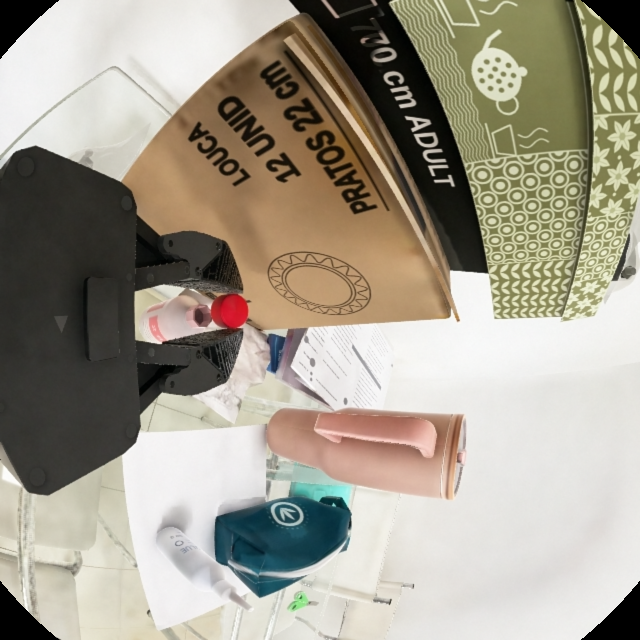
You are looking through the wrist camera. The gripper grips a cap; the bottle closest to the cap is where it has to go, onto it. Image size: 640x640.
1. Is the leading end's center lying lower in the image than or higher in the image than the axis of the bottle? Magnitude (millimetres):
Higher, 0.1 mm
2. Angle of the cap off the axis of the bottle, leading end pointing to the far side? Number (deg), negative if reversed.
6.4
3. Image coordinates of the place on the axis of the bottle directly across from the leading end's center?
(221, 312)
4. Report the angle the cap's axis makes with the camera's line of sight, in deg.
29.9 deg
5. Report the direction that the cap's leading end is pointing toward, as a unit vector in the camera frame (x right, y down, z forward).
[-0.76, 0.00, 0.65]
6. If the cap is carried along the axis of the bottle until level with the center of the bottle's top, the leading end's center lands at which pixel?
(205, 314)
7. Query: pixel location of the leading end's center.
(224, 311)
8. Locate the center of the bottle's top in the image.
(202, 315)
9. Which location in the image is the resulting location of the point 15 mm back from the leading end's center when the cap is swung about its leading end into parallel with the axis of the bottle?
(237, 309)
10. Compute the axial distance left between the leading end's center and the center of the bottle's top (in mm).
26.0 mm
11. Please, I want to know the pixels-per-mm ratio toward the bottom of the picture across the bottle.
1.3
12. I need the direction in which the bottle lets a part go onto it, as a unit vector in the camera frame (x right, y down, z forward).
[-0.81, 0.08, 0.57]
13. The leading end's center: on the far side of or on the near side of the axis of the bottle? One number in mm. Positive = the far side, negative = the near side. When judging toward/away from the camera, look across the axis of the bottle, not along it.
2.5
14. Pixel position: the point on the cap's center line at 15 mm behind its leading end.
(235, 310)
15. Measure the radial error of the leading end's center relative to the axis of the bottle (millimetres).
2.5 mm
